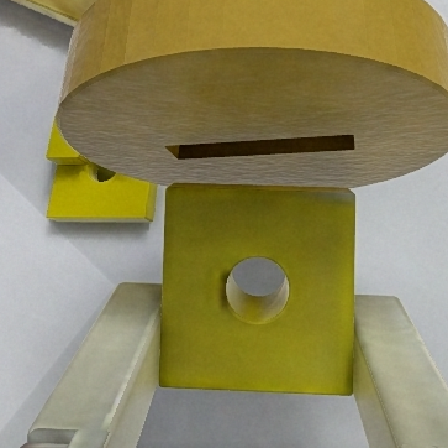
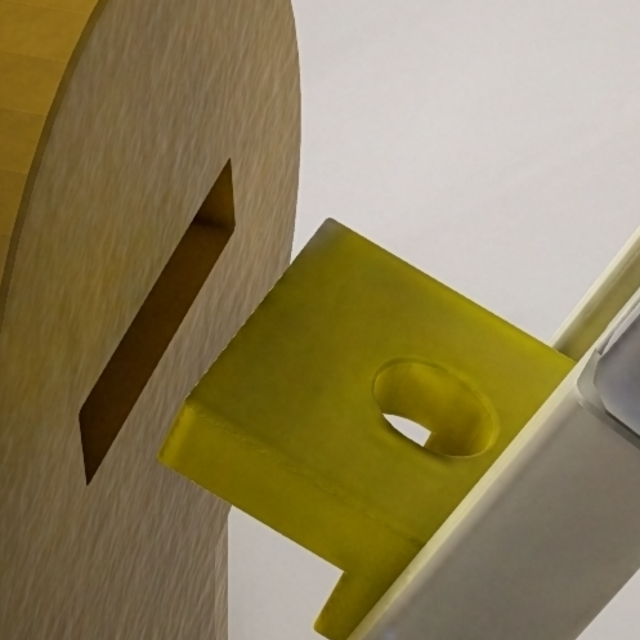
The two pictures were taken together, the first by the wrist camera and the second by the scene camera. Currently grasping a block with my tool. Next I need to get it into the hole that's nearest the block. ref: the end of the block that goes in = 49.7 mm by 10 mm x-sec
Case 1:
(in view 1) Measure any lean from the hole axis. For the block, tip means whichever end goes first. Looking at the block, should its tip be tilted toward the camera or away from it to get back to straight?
away
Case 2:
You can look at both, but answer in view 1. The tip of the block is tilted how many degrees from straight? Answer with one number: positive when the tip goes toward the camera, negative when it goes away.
+22°
